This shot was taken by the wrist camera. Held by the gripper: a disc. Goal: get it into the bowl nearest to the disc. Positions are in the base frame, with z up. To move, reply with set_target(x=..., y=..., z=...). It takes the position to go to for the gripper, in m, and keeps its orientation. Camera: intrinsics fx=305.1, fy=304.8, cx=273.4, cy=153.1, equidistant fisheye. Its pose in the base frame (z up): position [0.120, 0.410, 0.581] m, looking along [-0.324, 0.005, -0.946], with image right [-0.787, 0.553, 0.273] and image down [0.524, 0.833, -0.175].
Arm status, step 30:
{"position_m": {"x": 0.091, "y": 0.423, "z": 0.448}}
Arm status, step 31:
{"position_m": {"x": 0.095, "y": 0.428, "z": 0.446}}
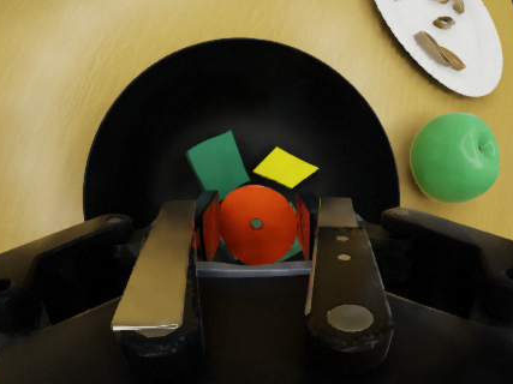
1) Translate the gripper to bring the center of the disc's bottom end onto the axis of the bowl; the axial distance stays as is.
set_target(x=0.086, y=0.417, z=0.446)

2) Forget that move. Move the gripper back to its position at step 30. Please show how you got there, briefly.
Now at {"x": 0.095, "y": 0.428, "z": 0.446}
Move by {"x": -0.004, "y": -0.005, "z": 0.002}
x: 0.095 - 0.004 = 0.091
y: 0.428 - 0.005 = 0.423
z: 0.446 + 0.002 = 0.448
Final answer: set_target(x=0.091, y=0.423, z=0.448)

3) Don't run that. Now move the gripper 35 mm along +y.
set_target(x=0.095, y=0.463, z=0.446)
